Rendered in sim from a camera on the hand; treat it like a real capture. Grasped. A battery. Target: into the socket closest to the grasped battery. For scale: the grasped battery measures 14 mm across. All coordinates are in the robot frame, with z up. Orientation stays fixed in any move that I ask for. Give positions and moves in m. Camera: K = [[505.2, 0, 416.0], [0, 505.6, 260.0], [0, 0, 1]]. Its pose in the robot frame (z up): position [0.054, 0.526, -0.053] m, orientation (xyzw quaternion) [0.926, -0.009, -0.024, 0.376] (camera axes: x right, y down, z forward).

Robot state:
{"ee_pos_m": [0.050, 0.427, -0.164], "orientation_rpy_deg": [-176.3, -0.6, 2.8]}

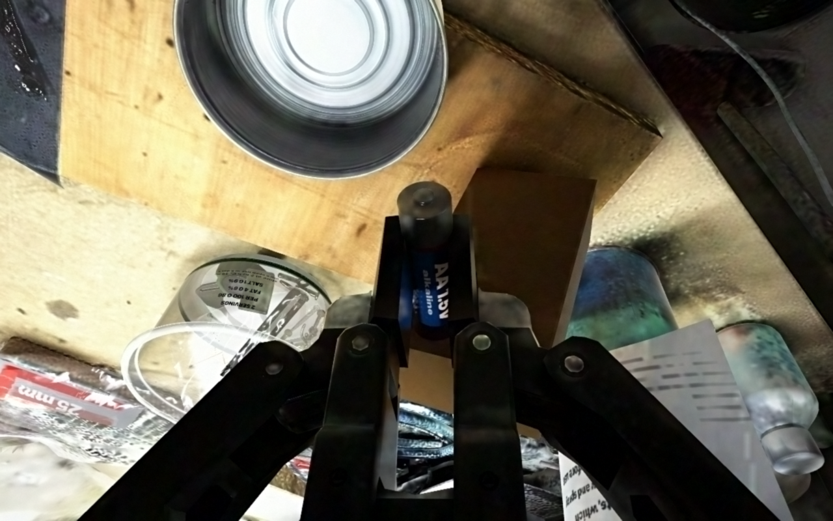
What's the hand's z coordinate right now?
-0.164 m
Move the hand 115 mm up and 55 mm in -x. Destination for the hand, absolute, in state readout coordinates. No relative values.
[-0.005, 0.427, -0.049]
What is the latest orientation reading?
[-176.3, -0.6, 2.8]
